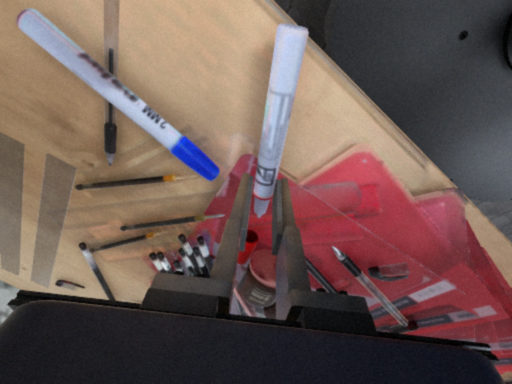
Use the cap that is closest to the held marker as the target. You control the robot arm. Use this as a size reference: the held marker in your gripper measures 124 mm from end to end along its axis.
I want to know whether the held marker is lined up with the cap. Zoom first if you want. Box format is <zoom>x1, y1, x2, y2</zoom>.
<zoom>210, 170, 310, 270</zoom>
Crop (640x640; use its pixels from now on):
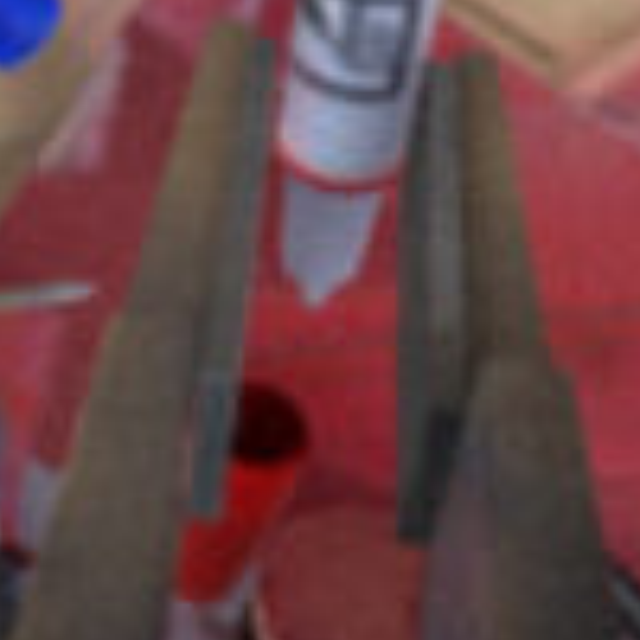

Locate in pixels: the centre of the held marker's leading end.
[312, 300]

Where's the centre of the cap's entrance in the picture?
[256, 424]

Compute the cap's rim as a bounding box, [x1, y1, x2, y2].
[207, 385, 304, 465]

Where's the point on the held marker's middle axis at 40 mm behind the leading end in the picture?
[364, 41]

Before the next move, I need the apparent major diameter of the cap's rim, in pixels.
101 px

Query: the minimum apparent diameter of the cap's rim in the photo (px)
75 px

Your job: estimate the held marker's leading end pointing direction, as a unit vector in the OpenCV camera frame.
[-0.13, 0.75, 0.65]

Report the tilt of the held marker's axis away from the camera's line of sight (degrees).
43.8 degrees

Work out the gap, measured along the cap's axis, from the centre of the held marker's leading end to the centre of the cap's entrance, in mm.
29.7 mm

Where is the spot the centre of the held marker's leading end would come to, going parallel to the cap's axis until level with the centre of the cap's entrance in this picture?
[249, 453]

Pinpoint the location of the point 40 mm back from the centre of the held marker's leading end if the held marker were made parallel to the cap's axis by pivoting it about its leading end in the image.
[419, 43]

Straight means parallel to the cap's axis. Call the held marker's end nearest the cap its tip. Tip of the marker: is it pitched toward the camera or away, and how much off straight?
Away, 4.2°

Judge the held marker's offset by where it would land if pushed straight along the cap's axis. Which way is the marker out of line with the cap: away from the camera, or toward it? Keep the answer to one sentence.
It is out of line toward the camera.

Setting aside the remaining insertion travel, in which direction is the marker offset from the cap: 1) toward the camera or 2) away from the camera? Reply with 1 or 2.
1
